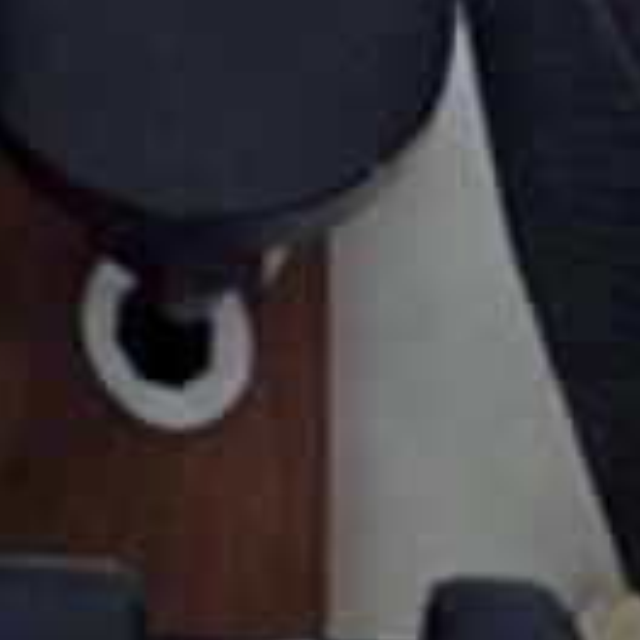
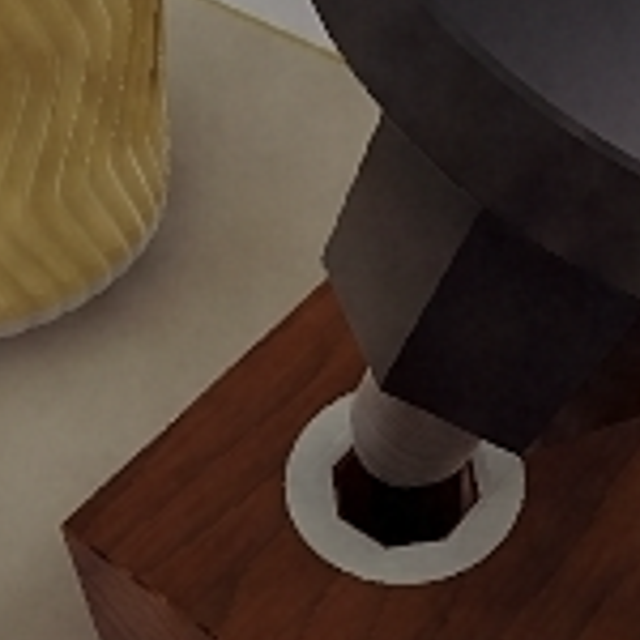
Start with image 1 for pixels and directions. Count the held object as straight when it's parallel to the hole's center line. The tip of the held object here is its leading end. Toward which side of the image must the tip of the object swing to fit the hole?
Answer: Left
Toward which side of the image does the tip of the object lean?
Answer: Right
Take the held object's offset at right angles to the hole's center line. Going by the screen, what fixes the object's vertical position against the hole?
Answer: Bring it lower
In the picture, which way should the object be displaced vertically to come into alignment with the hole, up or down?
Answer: Down
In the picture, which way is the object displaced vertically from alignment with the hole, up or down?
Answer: Up
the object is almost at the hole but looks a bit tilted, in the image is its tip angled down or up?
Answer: its tip is angled down.
